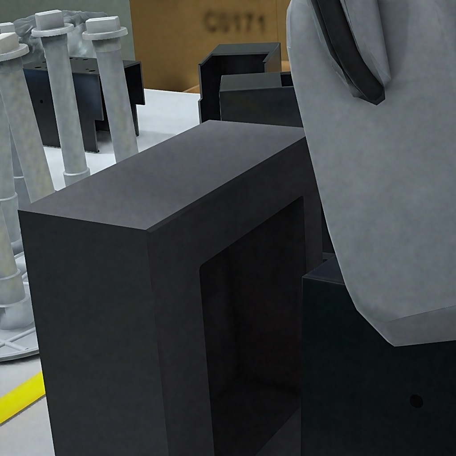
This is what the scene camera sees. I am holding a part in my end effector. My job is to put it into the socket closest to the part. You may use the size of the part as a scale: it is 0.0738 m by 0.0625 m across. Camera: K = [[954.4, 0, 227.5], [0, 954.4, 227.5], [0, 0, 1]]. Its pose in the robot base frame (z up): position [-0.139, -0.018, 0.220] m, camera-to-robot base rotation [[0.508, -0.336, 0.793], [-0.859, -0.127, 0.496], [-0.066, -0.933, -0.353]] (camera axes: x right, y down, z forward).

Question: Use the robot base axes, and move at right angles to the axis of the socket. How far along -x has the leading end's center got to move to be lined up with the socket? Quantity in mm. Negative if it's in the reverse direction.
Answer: 5.4
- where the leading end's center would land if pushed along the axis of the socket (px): (270, 340)
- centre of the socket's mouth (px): (262, 338)
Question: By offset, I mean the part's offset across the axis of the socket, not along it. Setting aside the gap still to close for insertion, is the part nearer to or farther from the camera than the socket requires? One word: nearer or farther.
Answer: farther
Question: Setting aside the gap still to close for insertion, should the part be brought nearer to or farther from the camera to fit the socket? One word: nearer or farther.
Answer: nearer
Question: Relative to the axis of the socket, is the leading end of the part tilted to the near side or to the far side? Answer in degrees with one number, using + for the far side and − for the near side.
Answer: 0.2
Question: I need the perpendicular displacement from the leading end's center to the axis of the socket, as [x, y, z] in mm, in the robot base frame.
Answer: [-5.4, 0.0, 3.2]
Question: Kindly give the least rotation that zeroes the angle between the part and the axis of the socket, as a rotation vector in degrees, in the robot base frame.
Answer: [0, 0, 0]
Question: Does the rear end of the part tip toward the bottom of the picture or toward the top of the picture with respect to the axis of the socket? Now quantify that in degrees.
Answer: 0.6° down
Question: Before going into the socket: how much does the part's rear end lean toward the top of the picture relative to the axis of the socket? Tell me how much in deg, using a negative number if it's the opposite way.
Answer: -0.6
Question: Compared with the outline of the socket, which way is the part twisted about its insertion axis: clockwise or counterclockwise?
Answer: It's twisted clockwise.
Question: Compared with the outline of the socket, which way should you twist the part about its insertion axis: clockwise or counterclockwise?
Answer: Twist it counterclockwise.
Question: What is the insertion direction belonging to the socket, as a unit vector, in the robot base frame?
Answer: [0.00, 1.00, 0.00]
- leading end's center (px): (344, 356)
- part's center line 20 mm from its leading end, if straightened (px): (404, 368)
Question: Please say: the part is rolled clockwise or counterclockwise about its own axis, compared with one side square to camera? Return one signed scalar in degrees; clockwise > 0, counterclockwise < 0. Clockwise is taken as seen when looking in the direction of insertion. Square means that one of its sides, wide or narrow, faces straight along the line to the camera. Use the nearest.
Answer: -26.4
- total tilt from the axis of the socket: 0.6°
